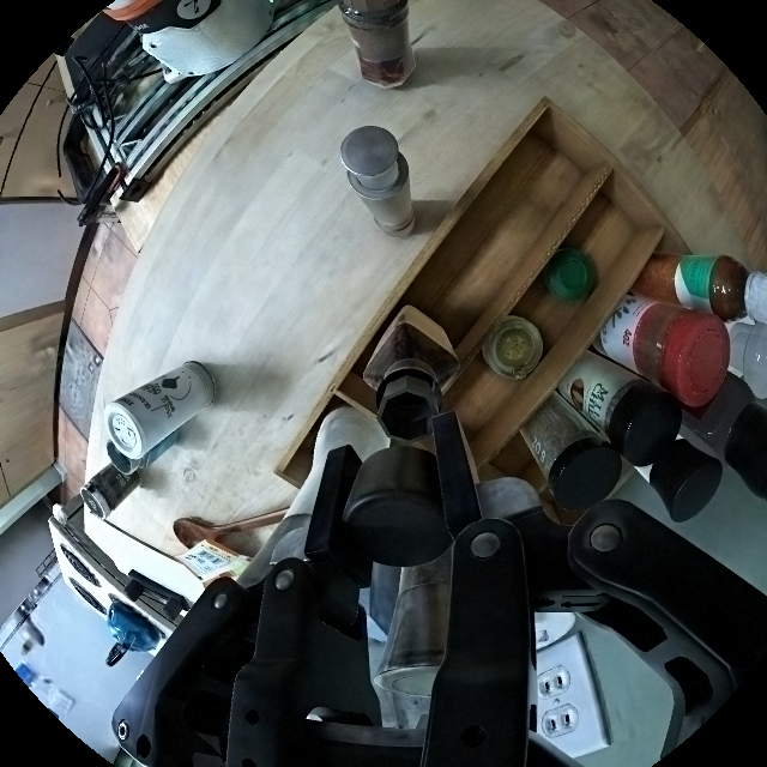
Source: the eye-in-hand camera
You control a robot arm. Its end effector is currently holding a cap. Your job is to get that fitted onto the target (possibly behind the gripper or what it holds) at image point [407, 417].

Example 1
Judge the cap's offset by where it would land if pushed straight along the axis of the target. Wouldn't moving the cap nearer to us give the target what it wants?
Yes
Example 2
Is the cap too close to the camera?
No.
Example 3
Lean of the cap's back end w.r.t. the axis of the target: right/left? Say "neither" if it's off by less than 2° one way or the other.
neither
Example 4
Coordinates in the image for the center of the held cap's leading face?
(404, 486)
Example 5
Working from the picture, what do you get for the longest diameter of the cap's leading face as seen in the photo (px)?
97
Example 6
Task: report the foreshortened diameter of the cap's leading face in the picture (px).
74
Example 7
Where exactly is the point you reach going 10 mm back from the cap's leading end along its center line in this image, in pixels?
(401, 511)
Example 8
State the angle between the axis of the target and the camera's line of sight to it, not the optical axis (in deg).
26
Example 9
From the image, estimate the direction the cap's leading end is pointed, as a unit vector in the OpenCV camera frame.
[0.11, -0.35, 0.93]
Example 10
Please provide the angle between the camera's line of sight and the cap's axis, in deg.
39
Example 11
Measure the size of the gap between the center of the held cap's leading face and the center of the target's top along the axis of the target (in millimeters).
32
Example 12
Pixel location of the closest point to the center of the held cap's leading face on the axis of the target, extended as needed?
(404, 469)
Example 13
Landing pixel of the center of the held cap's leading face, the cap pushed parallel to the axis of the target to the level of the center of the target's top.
(407, 431)
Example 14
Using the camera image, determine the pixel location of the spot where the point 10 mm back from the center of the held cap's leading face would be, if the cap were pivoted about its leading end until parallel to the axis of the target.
(402, 510)
